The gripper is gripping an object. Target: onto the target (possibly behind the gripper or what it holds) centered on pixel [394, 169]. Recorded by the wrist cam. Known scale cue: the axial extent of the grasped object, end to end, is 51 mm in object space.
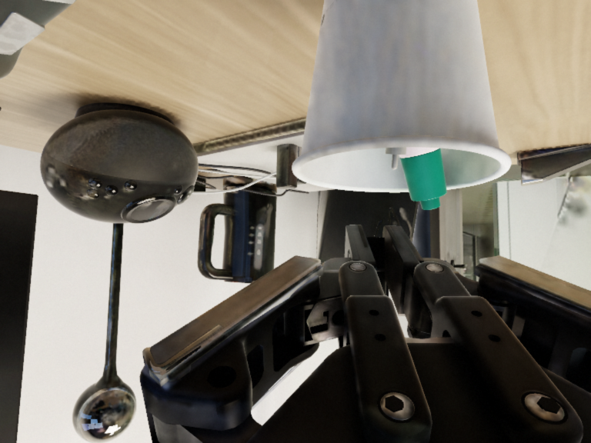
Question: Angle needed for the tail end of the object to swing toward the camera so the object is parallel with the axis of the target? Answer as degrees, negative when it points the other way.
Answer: 0
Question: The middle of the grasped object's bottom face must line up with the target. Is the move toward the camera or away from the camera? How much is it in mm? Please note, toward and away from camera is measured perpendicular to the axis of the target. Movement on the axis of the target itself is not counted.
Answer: away, 3.1 mm
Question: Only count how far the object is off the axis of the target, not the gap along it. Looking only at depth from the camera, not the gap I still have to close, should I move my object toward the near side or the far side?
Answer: Toward the far side.
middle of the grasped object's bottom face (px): (371, 237)
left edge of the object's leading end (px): (357, 237)
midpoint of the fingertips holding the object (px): (371, 245)
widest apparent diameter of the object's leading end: 29 px
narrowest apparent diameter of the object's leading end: 2 px
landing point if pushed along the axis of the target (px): (371, 168)
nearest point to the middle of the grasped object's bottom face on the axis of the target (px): (394, 238)
